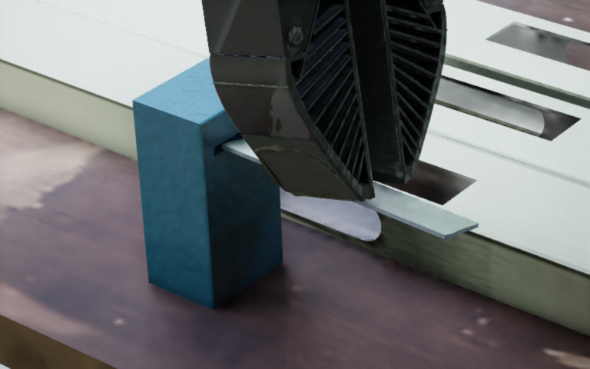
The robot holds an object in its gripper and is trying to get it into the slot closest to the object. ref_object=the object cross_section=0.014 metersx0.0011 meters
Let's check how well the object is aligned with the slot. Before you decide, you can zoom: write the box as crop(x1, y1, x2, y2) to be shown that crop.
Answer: crop(180, 100, 280, 200)
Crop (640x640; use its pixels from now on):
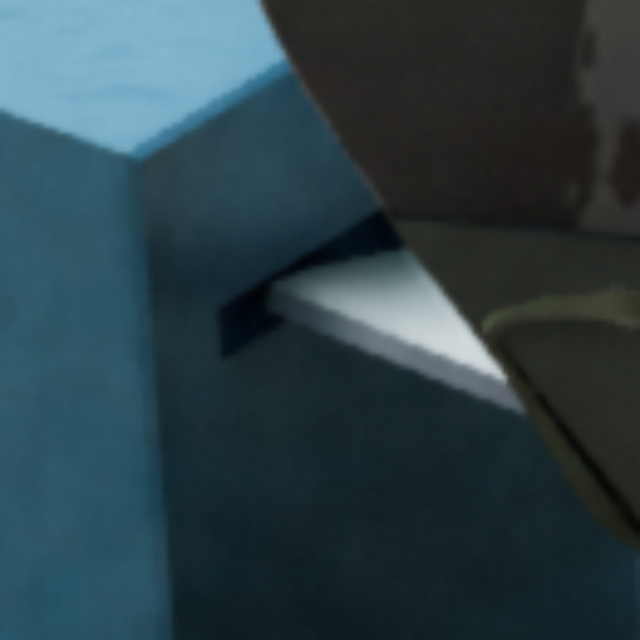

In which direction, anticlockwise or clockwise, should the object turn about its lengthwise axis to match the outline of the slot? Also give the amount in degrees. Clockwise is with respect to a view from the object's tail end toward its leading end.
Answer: 13.1° anticlockwise

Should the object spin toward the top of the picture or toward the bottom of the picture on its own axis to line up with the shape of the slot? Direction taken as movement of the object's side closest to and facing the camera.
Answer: Down

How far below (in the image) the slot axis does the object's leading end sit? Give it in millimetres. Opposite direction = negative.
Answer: -0.4

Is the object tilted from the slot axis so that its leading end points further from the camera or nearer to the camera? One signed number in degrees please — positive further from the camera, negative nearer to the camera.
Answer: 3.7

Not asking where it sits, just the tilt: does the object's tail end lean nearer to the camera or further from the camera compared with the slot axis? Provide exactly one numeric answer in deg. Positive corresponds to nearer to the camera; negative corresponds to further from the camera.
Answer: 3.7

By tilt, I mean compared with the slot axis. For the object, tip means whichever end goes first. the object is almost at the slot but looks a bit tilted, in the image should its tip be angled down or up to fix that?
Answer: its tip should be angled down.
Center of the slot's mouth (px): (339, 261)
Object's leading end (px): (375, 265)
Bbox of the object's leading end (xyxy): [257, 225, 491, 306]
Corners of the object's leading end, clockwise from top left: (259, 280), (491, 225), (488, 249), (257, 306)
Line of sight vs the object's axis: 50.8°
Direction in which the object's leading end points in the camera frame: [-0.74, -0.30, 0.60]
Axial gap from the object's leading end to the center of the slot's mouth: 2.0 mm
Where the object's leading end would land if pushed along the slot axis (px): (338, 252)
